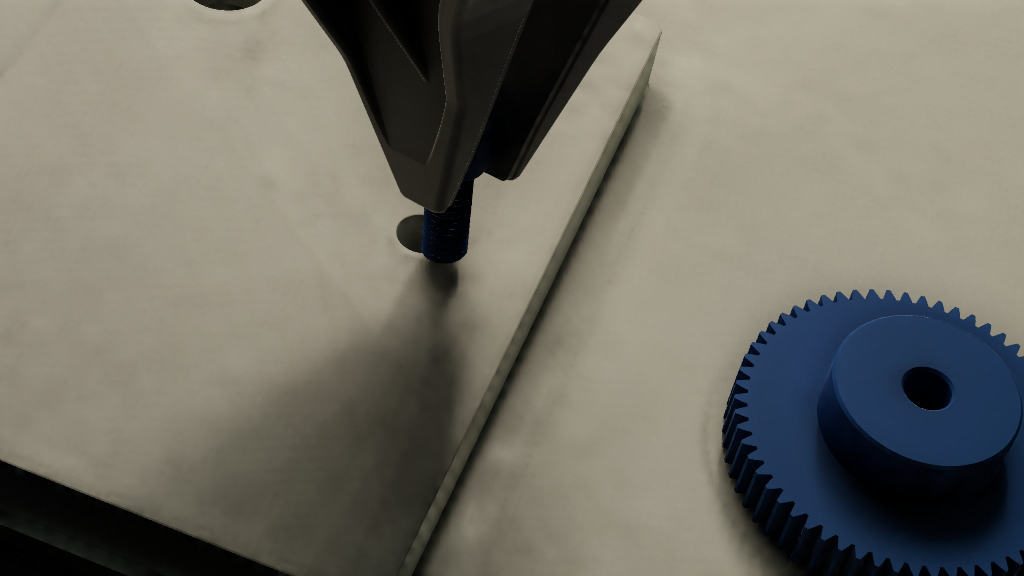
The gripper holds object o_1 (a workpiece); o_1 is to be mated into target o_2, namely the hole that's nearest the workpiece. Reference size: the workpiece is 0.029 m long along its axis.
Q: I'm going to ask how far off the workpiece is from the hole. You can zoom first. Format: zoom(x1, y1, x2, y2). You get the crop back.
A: zoom(350, 170, 520, 340)
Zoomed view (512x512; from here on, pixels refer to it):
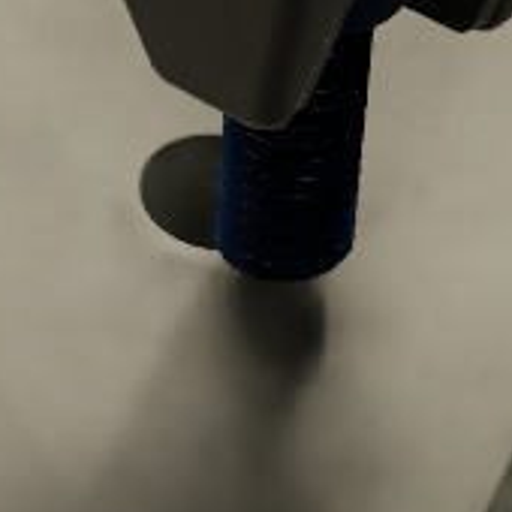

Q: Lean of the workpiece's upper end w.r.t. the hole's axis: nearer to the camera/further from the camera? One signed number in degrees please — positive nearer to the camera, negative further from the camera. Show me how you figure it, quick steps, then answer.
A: If it were straight, the workpiece would be seen about 42° from end-on
It's seen about 48° from end-on
Its upper end leans 48 - 42 = 6° further from the camera, so its bottom points nearer to the camera
Answer: -6

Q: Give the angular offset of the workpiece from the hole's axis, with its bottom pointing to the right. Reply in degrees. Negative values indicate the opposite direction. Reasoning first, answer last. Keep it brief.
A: Bottom at (283, 238)
10 mm back along its center line: (294, 108)
If it were straight, that would be at (304, 122)
The difference has a component of 12.1 px to the left
At about 17.62 px/mm, that's 12.1 / 17.62 = 0.7 mm
Its upper end leans asin(0.7 / 10) = 4° that way, so its bottom points to the right
Answer: 4

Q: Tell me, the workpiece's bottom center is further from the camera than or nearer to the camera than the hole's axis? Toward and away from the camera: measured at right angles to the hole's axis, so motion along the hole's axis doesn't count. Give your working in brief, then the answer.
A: Bottom at (283, 238), hole at (216, 191)
Gap along the axis ≈ 3.2 mm
Pushed straight in, it lands at (277, 274)
Its miss has a component of 71.5 px nearer to the camera
Scale that way ≈ 12.67 px/mm
Offset = 71.5 / 12.67 = 5.6 mm
Answer: nearer

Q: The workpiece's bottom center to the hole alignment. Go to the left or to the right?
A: left

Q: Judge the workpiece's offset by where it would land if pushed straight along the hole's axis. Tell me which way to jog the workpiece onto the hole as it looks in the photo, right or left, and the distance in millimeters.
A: Left, 4.3 millimeters
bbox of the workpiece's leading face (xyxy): [214, 192, 353, 286]
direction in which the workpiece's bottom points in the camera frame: [-0.08, 0.73, 0.68]
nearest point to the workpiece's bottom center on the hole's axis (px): (222, 155)
